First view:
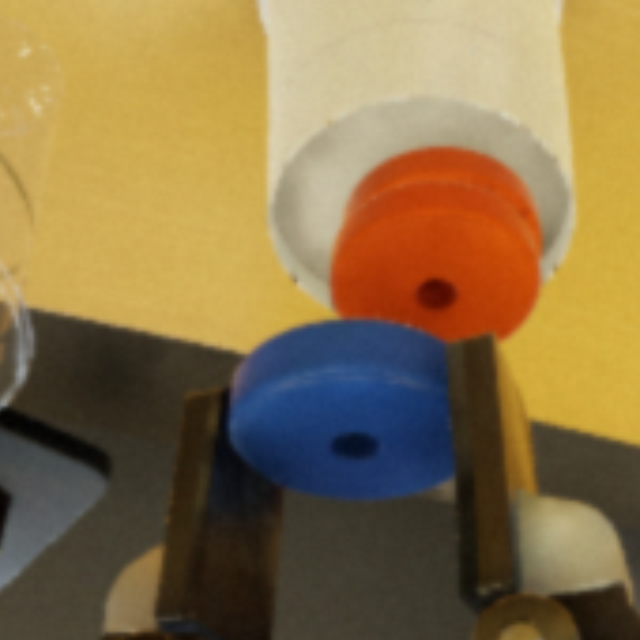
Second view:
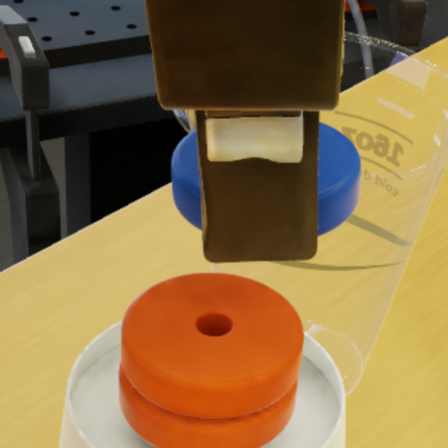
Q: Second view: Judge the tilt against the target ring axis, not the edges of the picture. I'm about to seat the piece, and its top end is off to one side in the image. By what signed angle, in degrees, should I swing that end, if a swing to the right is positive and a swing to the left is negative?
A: 5°

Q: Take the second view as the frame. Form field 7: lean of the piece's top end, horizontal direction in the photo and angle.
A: Left, 5°

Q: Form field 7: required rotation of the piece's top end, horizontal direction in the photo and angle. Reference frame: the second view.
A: Right, 5°

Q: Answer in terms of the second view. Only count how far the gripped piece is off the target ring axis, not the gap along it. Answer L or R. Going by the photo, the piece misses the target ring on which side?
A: R

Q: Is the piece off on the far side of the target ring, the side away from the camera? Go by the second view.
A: Yes
